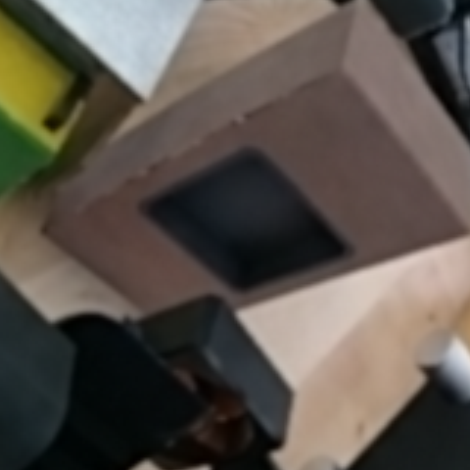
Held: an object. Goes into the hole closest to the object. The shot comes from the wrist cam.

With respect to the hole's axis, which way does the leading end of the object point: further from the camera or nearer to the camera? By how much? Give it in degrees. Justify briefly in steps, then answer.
Leading end at (196, 363)
10 mm back along its center line: (188, 391)
If it were straight, that would be at (187, 395)
The difference has a component of 3.6 px nearer to the camera
At about 1.72 px/mm, that's 3.6 / 1.72 = 2.1 mm
Its tail end leans asin(2.1 / 10) = 12° that way, so its leading end points further from the camera
Final answer: Further, 12°

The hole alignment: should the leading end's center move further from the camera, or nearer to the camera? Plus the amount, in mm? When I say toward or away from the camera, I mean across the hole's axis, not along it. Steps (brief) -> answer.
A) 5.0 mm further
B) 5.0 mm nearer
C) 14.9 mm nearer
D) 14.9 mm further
Leading end at (196, 363), hole at (244, 229)
Gap along the axis ≈ 38.1 mm
Pushed straight in, it lands at (228, 257)
Its miss has a component of 32.0 px further from the camera
Scale that way ≈ 2.15 px/mm
Offset = 32.0 / 2.15 = 14.9 mm
Final answer: C

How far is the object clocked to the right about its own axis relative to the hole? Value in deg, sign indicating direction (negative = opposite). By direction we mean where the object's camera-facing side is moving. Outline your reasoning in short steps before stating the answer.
Across its leading end, its midline runs from (152, 310) to (237, 411)
Matched to the hole, that would run from (145, 314) to (244, 409)
So it's rolled about 7° to the right
Final answer: 7

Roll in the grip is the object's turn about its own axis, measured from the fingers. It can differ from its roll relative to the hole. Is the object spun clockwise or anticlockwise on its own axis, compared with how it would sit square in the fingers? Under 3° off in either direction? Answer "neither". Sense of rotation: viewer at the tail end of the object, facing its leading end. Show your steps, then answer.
Across its leading end, its midline runs from (152, 310) to (237, 411)
Square in the fingers, that would run from (142, 315) to (247, 408)
So it's rolled about 10° clockwise
Final answer: Clockwise

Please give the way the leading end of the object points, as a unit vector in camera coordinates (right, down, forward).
[0.16, -0.73, 0.67]

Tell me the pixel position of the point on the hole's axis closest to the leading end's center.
(212, 338)

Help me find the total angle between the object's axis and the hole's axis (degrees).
12°
